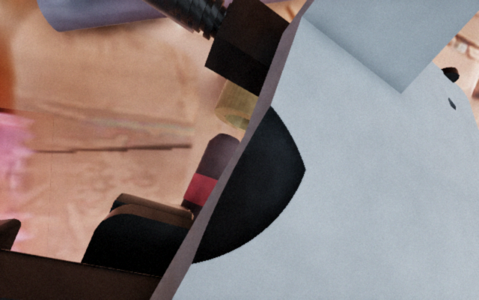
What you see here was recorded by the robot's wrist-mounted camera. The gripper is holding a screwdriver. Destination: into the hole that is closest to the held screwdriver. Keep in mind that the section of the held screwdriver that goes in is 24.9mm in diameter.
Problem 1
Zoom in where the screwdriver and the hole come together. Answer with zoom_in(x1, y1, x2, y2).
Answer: zoom_in(180, 70, 330, 220)
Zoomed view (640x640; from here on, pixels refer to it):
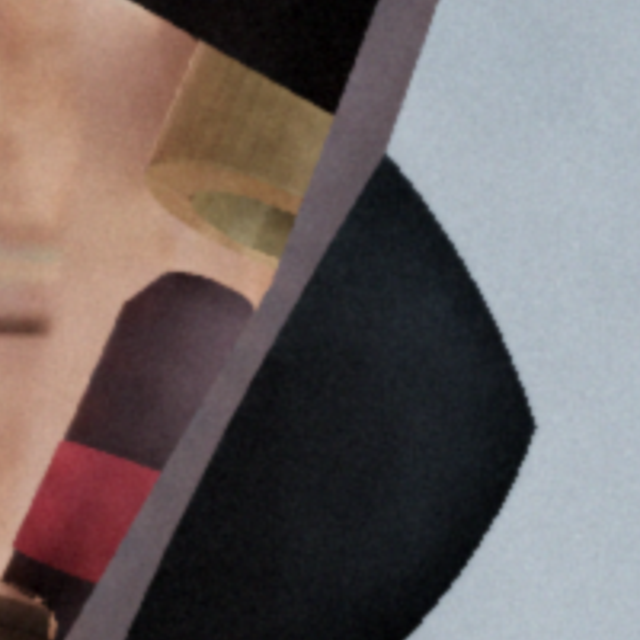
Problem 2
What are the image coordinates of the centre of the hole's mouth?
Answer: x=269, y=232
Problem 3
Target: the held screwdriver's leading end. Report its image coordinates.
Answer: x=208, y=292
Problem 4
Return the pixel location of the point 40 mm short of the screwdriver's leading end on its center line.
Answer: x=118, y=531
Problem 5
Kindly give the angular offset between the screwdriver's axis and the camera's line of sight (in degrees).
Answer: 74.5°
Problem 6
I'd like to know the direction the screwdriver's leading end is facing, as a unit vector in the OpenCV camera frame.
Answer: [0.32, -0.92, 0.23]
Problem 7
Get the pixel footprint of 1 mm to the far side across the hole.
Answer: 1.7
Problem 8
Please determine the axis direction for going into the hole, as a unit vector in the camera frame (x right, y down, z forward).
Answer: [0.37, -0.92, 0.14]
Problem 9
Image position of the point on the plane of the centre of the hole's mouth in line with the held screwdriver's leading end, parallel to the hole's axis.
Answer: x=237, y=222
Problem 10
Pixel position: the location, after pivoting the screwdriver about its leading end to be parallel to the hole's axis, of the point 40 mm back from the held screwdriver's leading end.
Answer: x=110, y=526
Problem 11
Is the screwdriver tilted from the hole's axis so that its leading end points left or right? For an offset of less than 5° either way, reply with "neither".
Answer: neither
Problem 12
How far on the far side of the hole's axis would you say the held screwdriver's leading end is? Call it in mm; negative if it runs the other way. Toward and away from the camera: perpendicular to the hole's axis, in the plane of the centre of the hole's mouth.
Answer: 2
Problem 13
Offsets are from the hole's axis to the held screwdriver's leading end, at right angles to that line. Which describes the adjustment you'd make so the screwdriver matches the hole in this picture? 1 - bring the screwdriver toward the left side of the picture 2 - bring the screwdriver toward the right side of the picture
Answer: 2
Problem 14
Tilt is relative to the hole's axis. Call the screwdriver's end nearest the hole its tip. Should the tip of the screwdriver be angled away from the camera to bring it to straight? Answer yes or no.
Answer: no
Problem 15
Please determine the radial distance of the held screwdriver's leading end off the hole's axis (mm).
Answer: 6 mm
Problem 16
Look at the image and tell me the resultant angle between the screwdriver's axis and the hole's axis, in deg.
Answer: 5.7°
